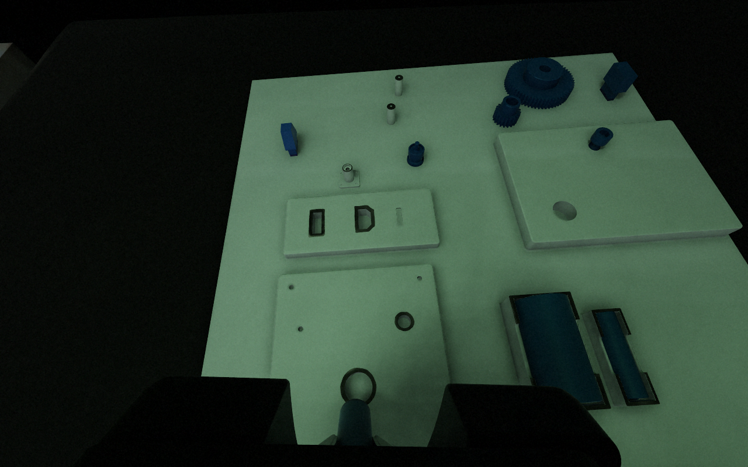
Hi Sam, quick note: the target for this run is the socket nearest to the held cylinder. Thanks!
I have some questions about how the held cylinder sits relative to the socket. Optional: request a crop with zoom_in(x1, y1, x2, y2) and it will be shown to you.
zoom_in(300, 337, 430, 467)
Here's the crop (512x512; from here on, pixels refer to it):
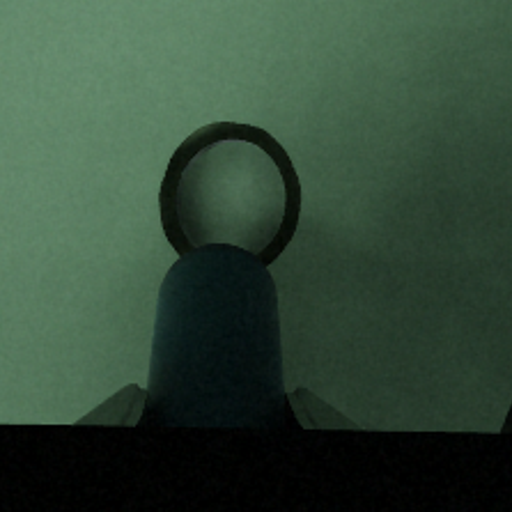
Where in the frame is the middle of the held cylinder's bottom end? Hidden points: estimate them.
[217, 303]
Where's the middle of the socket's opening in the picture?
[230, 199]
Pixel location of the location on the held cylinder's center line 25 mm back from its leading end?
[214, 415]
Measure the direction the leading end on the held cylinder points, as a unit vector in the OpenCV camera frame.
[-0.05, 0.07, 1.00]
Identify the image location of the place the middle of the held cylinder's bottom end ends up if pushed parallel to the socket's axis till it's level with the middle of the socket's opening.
[232, 294]
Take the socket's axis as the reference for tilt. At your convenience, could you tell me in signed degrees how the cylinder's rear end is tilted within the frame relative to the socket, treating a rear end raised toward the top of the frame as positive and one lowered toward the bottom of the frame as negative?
-23.0°
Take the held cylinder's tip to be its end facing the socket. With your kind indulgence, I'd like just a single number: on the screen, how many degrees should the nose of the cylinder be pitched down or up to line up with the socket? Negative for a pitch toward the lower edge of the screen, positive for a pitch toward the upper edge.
-23.0°
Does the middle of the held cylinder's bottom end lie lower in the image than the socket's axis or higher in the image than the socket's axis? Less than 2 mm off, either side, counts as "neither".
Lower
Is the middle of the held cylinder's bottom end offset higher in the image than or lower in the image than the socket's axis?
Lower
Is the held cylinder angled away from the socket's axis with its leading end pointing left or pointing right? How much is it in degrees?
Left, 4.9°
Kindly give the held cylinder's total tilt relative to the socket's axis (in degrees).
23.6°
